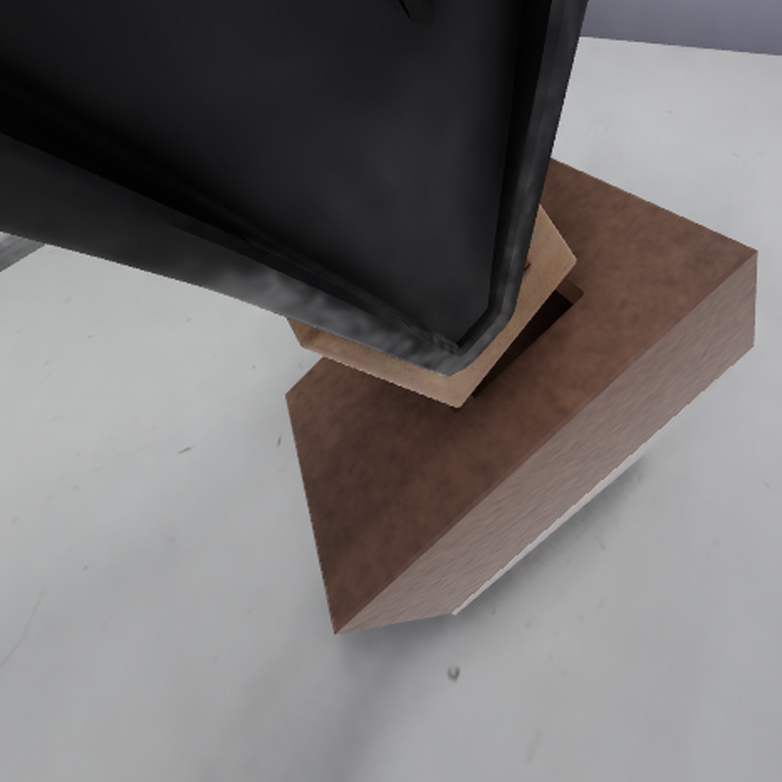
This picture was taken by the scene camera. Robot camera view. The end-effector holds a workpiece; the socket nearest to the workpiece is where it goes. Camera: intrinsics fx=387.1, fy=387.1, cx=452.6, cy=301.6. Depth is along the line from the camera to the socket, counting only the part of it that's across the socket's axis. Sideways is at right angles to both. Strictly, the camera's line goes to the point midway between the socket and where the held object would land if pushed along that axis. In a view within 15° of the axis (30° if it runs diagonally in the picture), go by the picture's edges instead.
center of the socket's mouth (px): (475,305)
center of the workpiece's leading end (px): (463,292)
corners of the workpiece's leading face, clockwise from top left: (466,204), (579,261), (459,410), (378,316)
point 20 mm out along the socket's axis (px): (417,251)
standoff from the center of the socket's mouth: 8.8 mm
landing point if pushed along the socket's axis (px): (486,314)

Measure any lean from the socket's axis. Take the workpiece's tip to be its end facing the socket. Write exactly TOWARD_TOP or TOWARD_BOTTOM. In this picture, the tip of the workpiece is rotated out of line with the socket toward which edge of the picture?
TOWARD_TOP

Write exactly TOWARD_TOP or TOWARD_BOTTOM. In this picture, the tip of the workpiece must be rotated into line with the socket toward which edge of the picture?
TOWARD_BOTTOM

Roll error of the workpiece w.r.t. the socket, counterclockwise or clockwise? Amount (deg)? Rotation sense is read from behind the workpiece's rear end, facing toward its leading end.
counterclockwise, 7°

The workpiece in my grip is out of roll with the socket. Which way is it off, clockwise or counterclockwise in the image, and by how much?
Counterclockwise, by 7°.

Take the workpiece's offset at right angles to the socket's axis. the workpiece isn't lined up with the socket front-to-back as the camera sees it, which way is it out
forward, toward the camera
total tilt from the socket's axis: 4°
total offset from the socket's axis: 3.8 mm
